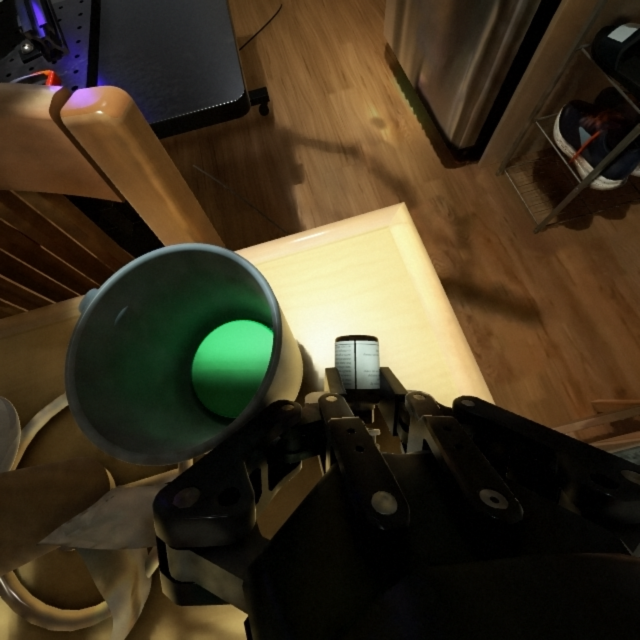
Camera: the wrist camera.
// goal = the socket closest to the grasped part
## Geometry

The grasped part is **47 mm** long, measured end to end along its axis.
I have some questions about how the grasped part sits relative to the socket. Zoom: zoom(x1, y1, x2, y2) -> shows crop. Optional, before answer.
zoom(270, 300, 440, 470)
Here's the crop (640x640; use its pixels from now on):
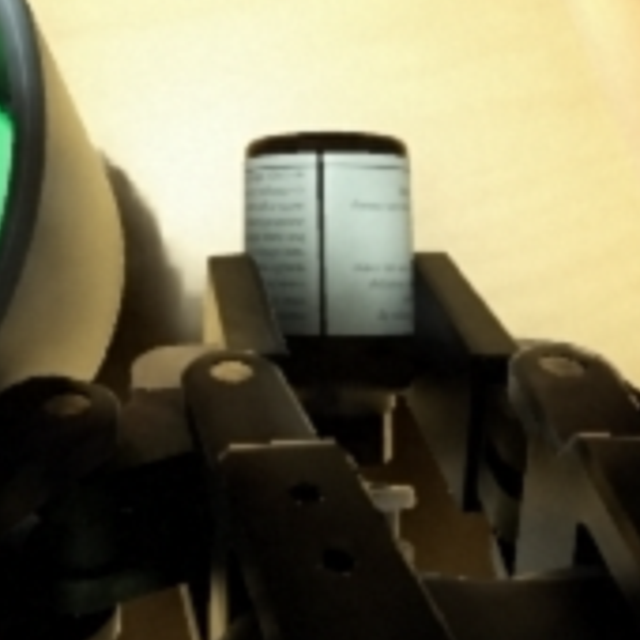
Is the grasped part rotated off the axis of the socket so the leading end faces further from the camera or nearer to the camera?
Further
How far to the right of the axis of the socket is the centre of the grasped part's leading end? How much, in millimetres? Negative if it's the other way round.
0
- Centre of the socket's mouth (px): [331, 486]
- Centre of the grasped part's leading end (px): [330, 456]
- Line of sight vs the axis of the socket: 87.4°
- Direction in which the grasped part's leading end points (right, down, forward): [0.00, 0.98, -0.18]
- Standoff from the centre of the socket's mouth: 4 mm
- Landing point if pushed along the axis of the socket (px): [331, 488]
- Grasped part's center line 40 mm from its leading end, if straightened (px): [323, 191]
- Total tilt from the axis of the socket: 8.1°
